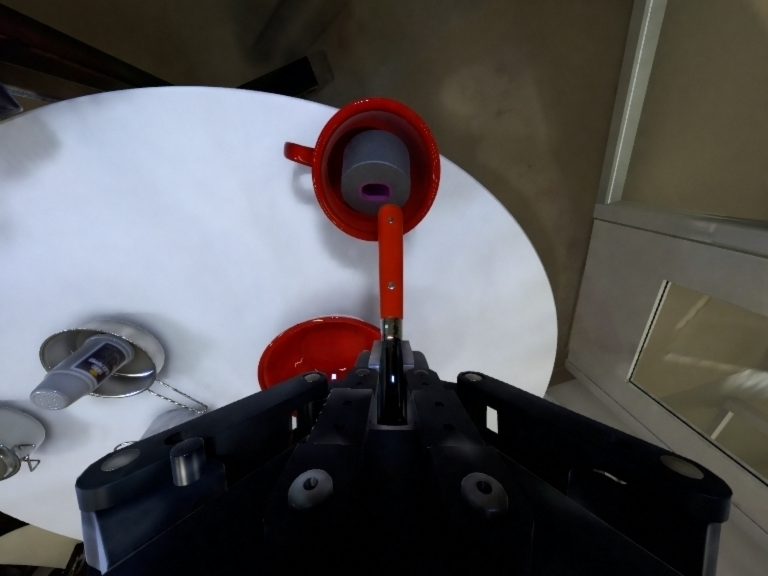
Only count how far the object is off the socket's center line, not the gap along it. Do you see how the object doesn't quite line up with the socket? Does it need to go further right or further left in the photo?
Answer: It needs to go further left.
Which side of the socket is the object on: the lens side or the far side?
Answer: the far side
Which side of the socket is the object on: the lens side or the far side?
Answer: the far side
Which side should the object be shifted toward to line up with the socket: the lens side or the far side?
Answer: the lens side
